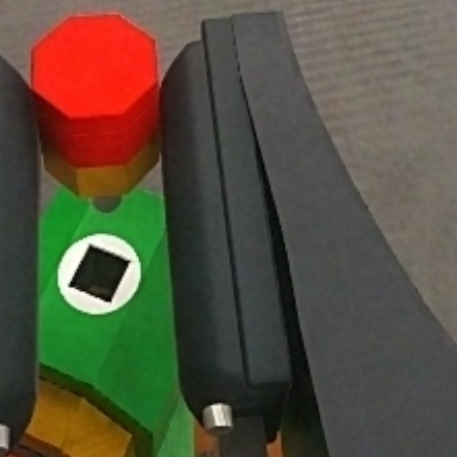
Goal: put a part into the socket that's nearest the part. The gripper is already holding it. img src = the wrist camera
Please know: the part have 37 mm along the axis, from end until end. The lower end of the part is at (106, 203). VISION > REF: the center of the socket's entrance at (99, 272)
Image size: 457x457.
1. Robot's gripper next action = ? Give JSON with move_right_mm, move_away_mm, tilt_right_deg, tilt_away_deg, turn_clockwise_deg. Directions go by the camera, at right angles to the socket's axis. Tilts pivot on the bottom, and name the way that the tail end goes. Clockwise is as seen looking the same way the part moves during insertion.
{"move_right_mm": -2.4, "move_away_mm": -5.6, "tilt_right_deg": -1, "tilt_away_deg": 1, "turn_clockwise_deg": 0}
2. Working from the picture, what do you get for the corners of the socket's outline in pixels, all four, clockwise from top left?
(90, 246), (127, 261), (109, 300), (70, 284)
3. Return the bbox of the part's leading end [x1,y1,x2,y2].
[91, 189, 121, 217]
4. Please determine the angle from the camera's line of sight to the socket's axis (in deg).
26
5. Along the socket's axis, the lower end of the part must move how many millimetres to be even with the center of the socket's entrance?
10.8 mm
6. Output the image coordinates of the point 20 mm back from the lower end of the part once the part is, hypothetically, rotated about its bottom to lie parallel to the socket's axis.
(98, 131)
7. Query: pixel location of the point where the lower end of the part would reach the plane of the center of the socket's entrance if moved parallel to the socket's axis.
(110, 237)
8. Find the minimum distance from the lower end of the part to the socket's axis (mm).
6.2
